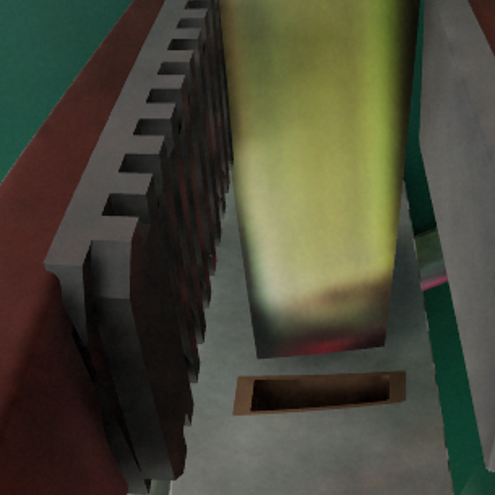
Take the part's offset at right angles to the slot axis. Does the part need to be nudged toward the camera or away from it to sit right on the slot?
Toward it
